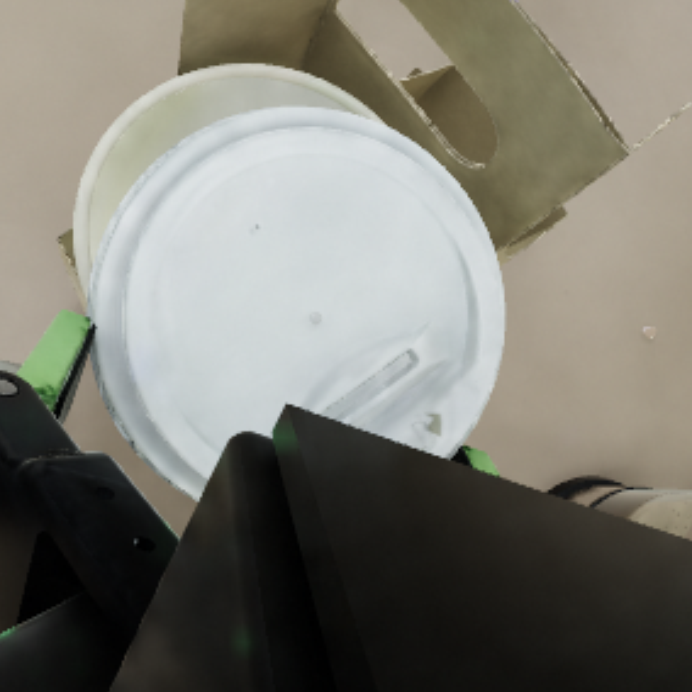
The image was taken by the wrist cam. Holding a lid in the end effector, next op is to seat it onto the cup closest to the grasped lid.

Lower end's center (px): [304, 317]
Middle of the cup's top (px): [265, 224]
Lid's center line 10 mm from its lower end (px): [314, 317]
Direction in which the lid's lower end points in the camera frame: [-0.23, -0.06, 0.97]
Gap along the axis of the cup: 10.1 mm
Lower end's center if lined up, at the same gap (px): [272, 210]
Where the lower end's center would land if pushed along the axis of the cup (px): [294, 326]

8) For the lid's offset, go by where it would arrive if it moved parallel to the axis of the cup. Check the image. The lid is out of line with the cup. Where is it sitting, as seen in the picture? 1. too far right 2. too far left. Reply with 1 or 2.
1

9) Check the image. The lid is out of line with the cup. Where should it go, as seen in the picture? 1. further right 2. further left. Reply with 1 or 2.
2

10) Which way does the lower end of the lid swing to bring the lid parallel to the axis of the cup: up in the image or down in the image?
Down

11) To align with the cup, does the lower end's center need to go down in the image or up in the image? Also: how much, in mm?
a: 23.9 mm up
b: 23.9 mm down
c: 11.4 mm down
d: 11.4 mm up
a
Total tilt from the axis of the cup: 12.1°
